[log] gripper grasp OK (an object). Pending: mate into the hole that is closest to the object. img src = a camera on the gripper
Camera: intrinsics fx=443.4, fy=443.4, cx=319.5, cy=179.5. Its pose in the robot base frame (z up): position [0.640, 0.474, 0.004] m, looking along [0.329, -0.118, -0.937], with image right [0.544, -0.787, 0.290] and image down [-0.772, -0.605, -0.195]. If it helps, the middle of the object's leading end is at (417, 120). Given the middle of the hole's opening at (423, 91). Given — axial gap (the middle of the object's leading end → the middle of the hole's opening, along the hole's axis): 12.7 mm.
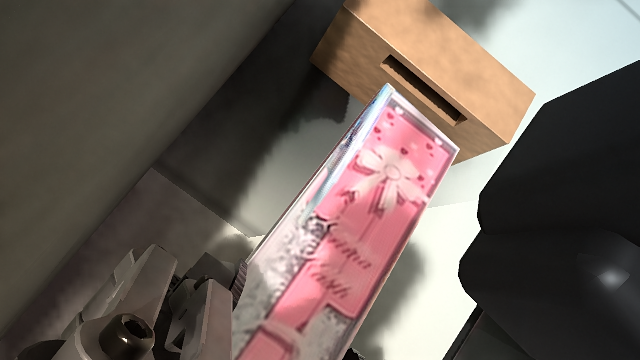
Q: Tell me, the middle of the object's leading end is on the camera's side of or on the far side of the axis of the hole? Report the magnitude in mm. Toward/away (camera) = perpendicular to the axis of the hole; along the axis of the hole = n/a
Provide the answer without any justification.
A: far side, 4.7 mm
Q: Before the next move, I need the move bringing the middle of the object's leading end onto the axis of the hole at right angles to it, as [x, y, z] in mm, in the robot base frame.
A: [0.0, 6.5, 3.3]
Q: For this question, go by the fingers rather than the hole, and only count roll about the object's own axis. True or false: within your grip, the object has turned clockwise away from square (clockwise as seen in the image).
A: True
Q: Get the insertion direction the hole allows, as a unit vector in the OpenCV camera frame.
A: [0.54, -0.77, 0.33]
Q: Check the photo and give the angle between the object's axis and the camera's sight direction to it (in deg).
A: 47.1 deg
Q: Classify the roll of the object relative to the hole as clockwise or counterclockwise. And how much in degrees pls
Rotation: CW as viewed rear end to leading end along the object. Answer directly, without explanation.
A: clockwise, 1.0 deg
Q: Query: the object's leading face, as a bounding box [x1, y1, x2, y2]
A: [375, 81, 460, 157]
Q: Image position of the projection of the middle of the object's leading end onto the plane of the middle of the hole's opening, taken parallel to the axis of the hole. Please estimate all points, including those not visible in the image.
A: (429, 102)
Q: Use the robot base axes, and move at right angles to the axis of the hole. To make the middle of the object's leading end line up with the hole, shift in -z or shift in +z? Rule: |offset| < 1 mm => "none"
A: +z
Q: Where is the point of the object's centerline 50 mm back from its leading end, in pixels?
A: (370, 191)
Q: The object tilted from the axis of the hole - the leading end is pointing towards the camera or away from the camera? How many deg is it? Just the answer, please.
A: away, 10.6 deg
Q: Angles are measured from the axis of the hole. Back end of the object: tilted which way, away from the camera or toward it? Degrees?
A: Toward the camera, 10.6°
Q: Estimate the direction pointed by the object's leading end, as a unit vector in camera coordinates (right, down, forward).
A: [0.53, -0.69, 0.49]
